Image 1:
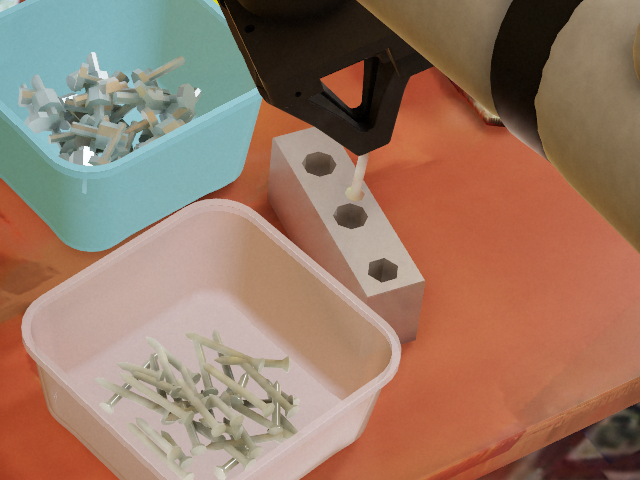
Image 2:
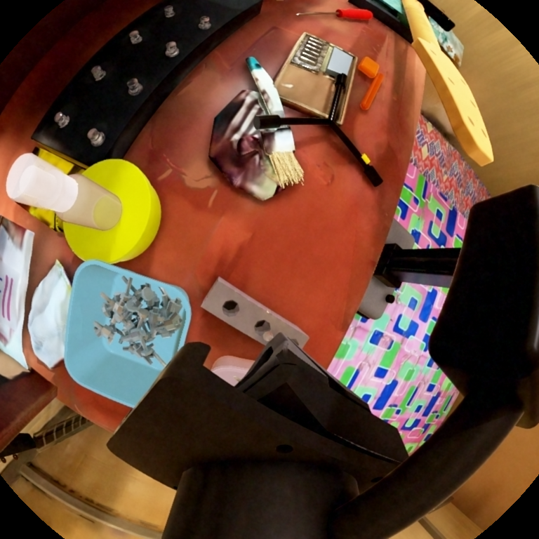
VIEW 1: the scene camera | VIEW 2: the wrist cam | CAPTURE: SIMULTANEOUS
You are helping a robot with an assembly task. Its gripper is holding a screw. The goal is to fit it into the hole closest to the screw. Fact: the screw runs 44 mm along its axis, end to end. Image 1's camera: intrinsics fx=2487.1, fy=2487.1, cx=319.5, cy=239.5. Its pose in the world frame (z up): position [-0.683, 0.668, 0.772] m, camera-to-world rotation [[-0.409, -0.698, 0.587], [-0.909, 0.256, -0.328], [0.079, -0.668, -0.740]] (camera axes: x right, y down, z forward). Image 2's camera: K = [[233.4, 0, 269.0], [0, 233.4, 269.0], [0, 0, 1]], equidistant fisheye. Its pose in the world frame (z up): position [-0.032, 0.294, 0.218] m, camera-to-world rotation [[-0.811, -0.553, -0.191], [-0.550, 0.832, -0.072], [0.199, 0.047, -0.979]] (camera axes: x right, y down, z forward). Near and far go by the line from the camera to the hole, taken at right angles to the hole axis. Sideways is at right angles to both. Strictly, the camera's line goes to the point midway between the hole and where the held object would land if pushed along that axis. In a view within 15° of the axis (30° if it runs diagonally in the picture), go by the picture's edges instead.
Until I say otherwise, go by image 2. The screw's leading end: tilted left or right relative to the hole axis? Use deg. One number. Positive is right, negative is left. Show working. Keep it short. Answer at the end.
Leading end at (267, 335)
10 mm back along its center line: (270, 338)
If it were straight, that would be at (270, 340)
The difference has a component of 1.2 px right
At about 1.37 px/mm, that's 1.2 / 1.37 = 0.9 mm
Its tail end leans asin(0.9 / 10) = 5° that way, so its leading end points left
=> -5

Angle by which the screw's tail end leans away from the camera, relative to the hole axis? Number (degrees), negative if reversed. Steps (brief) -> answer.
Leading end at (267, 335)
10 mm back along its center line: (270, 338)
If it were straight, that would be at (270, 340)
The difference has a component of 1.2 px towards the camera
At about 1.25 px/mm, that's 1.2 / 1.25 = 1.0 mm
Its tail end leans asin(1.0 / 10) = 6° that way, so its leading end points away from the camera
=> -6

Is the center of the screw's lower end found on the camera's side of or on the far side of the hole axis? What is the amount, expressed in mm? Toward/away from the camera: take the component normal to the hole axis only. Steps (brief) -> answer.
Image 2: leading end at (267, 335), hole at (262, 327)
Image 1: leading end at (354, 196), hole at (350, 216)
Let g be the gap along the axis, d the offset away from image 2's camera, and s the offset to the right in image 2
s ≈ 0.3 mm
In image 2 it looks 7.3 mm out along the axis: 0.34 g + 0.94 d = 7.3
In image 1 it looks 8.1 mm out along the axis: 0.68 g - 0.73 d + 0.04 s = 8.1
Solving: g = 14.6 mm, d = 2.5 mm
=> far side, 2.5 mm
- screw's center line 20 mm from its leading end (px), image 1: (363, 158)
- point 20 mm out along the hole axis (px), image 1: (354, 182)
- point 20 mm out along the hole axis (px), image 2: (267, 335)
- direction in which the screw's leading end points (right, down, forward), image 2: [-0.22, 0.08, 0.97]
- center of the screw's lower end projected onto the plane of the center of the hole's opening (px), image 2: (264, 330)
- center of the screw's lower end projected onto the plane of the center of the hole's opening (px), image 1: (350, 220)

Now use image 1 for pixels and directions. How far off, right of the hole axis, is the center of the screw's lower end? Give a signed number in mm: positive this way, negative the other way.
0.4
